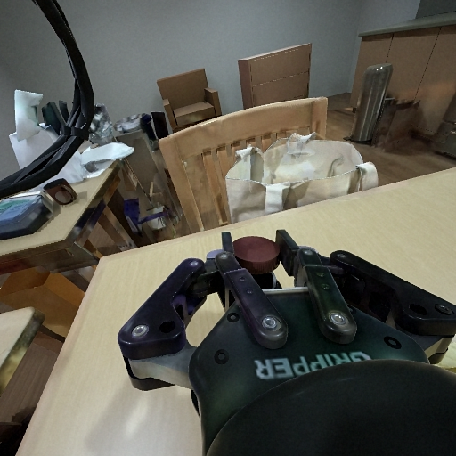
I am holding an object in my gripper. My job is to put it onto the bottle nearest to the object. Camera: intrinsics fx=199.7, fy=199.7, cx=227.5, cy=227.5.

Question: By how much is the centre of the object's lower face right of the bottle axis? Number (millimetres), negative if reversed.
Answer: +2
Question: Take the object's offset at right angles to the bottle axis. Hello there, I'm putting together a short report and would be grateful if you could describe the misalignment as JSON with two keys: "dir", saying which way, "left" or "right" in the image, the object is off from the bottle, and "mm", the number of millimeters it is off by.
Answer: {"dir": "right", "mm": 2}
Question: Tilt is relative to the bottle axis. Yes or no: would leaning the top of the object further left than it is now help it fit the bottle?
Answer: yes
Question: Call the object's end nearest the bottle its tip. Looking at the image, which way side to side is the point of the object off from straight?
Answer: Left
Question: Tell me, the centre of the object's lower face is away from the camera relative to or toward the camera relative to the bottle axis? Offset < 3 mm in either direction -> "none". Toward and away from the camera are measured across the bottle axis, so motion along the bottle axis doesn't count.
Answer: Away
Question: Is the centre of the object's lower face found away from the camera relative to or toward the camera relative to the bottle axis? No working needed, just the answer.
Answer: Away
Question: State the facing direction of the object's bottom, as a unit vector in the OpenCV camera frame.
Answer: [0.01, 0.90, 0.43]
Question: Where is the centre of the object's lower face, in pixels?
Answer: (254, 258)
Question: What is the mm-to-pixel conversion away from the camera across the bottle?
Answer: 1.0
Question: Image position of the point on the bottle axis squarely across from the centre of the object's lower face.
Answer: (253, 264)
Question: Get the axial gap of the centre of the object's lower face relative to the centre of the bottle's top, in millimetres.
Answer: 22 mm
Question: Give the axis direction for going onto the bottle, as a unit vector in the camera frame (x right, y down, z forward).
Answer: [0.19, 0.73, 0.66]
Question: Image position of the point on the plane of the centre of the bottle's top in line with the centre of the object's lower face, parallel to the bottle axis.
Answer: (256, 273)
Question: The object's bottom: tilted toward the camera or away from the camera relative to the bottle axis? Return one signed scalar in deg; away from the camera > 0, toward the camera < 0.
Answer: -16
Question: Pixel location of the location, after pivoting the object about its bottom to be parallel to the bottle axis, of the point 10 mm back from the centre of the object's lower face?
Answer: (252, 250)
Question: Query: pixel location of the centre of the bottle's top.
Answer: (255, 279)
